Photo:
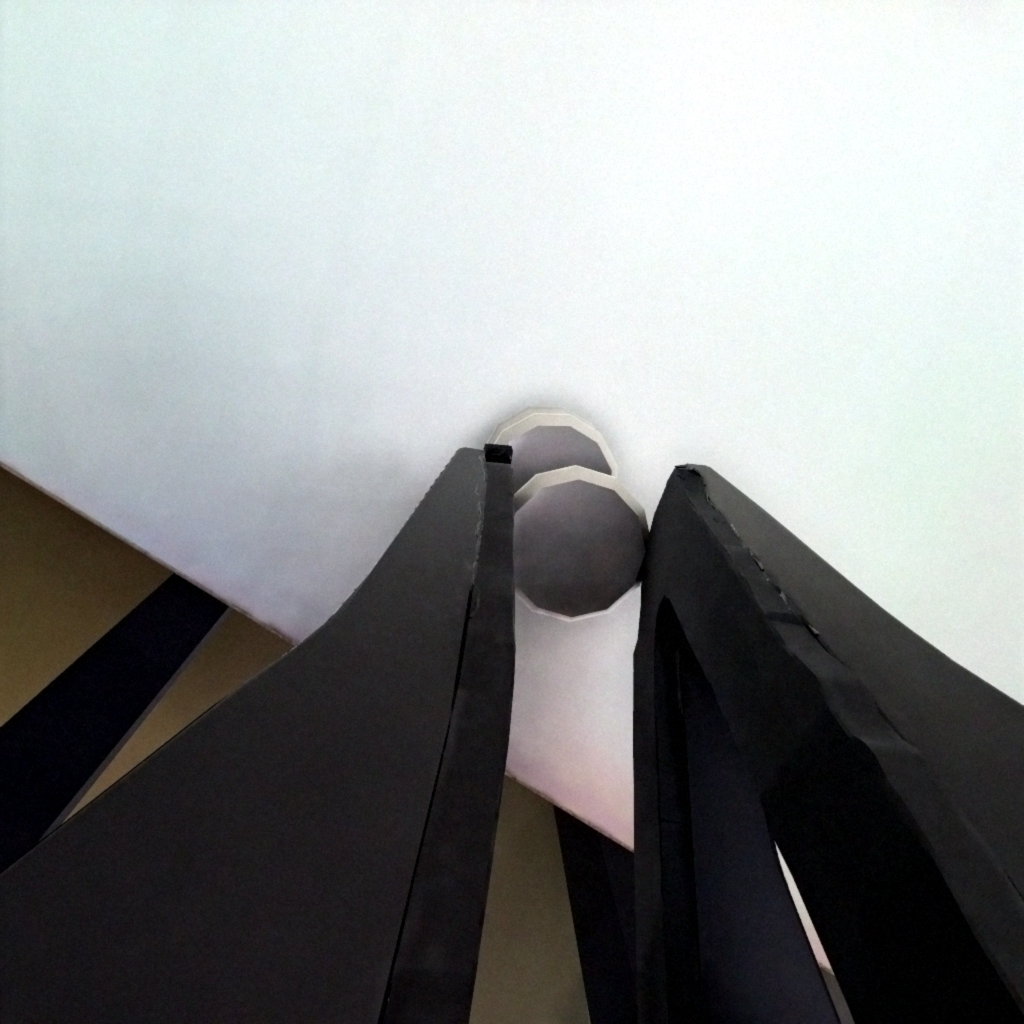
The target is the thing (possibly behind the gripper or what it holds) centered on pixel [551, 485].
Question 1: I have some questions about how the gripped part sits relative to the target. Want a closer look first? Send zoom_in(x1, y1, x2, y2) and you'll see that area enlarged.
zoom_in(340, 330, 690, 680)
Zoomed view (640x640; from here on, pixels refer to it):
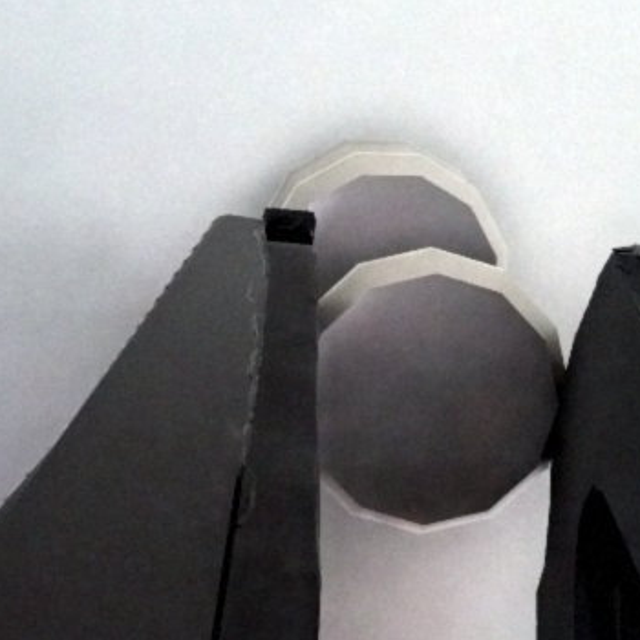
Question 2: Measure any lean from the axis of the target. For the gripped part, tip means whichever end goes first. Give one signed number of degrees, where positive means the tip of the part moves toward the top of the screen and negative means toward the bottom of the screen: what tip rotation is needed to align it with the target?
4
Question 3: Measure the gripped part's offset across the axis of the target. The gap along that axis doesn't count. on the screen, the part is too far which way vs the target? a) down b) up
a
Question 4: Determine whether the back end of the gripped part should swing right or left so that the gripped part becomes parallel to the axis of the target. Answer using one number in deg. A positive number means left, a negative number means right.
-1
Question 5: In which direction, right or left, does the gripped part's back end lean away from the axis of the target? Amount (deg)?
Left, 1°
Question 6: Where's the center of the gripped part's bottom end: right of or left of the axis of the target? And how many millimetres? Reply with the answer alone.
Right, 1 mm
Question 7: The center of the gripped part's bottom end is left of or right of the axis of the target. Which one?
Right
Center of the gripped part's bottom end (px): (422, 383)
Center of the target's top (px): (387, 283)
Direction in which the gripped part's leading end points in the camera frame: [-0.03, -0.18, 0.98]
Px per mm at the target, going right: 15.6
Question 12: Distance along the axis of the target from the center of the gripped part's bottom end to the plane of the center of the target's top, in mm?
Can't tell exactly from nearly end-on: about 4 to 15 mm. A side view would settle it.
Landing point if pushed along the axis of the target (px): (405, 344)
